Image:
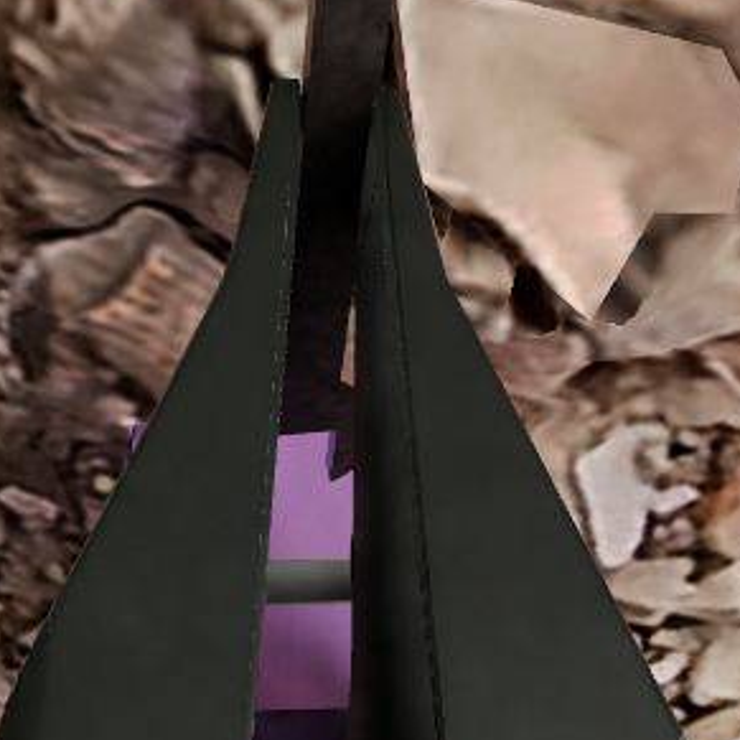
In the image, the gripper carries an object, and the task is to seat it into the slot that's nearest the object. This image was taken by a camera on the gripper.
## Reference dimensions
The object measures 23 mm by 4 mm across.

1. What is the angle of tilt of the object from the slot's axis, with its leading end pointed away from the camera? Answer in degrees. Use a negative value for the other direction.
13
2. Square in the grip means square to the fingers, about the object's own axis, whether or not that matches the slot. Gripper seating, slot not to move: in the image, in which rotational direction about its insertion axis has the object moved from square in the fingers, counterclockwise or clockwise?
Counterclockwise
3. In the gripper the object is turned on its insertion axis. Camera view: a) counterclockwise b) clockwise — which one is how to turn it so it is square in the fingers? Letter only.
b
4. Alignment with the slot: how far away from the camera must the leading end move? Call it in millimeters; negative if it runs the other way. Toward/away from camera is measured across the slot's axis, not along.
0
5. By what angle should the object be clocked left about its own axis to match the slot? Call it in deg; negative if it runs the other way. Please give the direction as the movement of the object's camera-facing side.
7
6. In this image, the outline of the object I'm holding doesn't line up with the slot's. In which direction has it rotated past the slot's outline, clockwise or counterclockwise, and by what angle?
Counterclockwise, 7°.
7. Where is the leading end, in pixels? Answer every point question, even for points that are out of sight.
(297, 474)
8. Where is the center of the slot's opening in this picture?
(280, 582)
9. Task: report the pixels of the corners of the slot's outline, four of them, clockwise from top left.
(201, 564), (358, 560), (363, 600), (198, 604)
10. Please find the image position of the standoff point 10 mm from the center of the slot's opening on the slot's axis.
(281, 536)
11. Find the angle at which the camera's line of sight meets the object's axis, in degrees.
35°
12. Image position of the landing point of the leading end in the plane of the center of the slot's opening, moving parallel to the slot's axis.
(294, 581)
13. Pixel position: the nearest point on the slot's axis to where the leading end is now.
(283, 475)
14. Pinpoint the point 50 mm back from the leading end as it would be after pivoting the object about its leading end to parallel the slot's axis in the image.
(304, 203)
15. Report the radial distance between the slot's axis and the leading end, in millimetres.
2 mm
